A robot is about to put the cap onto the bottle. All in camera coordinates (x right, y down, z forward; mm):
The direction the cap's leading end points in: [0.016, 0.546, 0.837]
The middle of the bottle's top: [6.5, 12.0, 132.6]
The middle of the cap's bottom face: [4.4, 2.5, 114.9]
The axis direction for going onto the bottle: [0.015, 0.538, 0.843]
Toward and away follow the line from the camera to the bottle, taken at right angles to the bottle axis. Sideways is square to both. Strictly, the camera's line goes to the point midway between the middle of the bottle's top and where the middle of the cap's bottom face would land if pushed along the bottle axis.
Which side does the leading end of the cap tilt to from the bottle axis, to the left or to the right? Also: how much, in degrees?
0°

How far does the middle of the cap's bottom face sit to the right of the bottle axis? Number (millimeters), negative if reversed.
-1.7

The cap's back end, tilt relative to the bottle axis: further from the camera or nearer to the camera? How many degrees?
further, 1°

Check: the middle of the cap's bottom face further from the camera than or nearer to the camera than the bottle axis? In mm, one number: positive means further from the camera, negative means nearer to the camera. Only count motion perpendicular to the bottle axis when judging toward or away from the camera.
-1.6
